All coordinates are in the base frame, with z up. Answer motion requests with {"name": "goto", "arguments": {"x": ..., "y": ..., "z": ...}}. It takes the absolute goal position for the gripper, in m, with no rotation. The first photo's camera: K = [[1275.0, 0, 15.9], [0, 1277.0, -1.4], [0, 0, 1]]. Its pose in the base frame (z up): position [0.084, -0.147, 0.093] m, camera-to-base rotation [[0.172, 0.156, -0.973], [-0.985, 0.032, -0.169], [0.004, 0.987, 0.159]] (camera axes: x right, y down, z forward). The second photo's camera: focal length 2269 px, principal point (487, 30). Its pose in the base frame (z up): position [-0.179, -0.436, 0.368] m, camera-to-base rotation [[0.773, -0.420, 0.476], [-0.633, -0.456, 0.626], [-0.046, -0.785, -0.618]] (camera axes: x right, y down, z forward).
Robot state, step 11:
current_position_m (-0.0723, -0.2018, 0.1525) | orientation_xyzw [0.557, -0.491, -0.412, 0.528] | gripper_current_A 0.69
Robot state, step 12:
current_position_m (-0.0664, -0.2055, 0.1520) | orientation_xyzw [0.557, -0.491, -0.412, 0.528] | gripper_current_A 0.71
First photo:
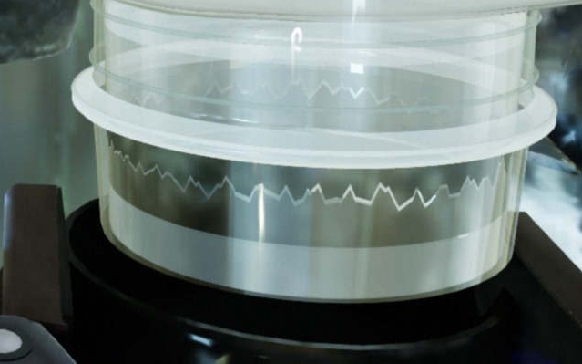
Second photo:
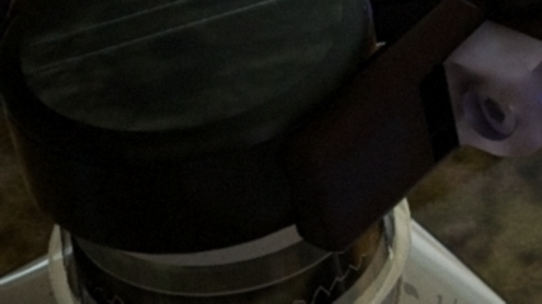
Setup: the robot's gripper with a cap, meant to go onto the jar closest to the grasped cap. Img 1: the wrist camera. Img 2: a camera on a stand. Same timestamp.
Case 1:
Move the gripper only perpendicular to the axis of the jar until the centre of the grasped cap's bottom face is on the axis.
{"name": "goto", "arguments": {"x": -0.0665, "y": -0.2081, "z": 0.1520}}
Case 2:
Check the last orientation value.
[0.557, -0.491, -0.412, 0.528]
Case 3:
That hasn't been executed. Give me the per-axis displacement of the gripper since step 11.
(0.0059, -0.0037, -0.0005)
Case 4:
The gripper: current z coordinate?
0.1520
